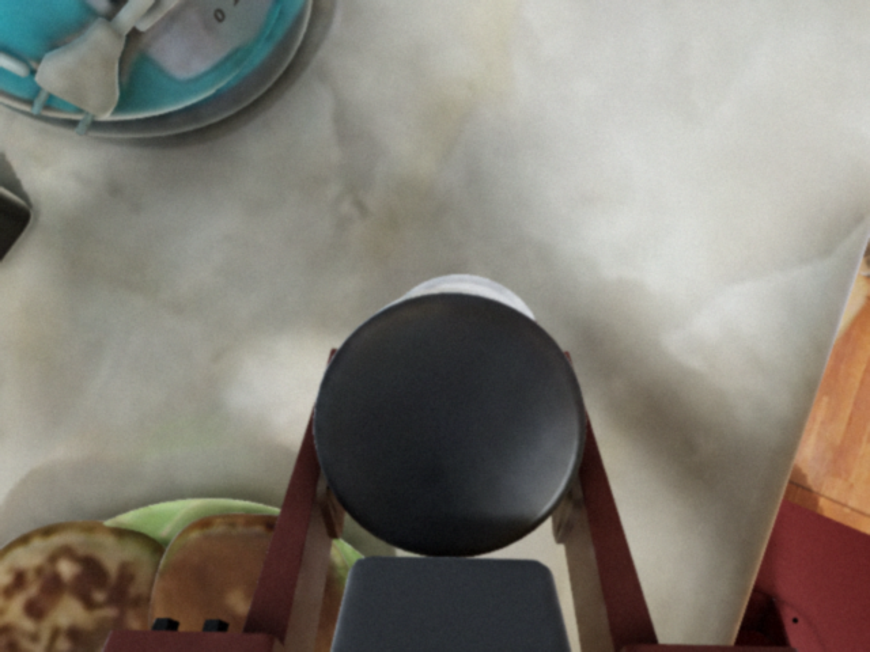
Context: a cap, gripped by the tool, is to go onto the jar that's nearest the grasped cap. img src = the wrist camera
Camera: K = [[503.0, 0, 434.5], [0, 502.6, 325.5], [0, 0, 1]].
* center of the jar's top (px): x=460, y=357
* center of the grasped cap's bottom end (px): x=448, y=399
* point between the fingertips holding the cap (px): x=448, y=381
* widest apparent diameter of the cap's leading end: 223 px
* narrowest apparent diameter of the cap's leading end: 216 px
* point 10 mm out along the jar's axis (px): x=461, y=353

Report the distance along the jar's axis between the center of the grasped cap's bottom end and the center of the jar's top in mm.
Unclear when looking along the axis: probably 3 to 16 mm. A look from the side would help.
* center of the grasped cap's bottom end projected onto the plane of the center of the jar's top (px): x=447, y=399

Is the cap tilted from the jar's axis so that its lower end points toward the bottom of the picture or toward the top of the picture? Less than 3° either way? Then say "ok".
up

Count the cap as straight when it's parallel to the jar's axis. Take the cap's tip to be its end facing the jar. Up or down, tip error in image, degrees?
Up 15°

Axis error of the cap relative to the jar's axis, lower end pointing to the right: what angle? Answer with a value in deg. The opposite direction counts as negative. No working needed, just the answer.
0

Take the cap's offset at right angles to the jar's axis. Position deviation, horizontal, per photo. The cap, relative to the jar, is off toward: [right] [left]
Left

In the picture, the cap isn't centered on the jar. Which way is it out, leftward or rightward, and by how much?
Leftward, 3 mm

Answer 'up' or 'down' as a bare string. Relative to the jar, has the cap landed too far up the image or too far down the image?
down
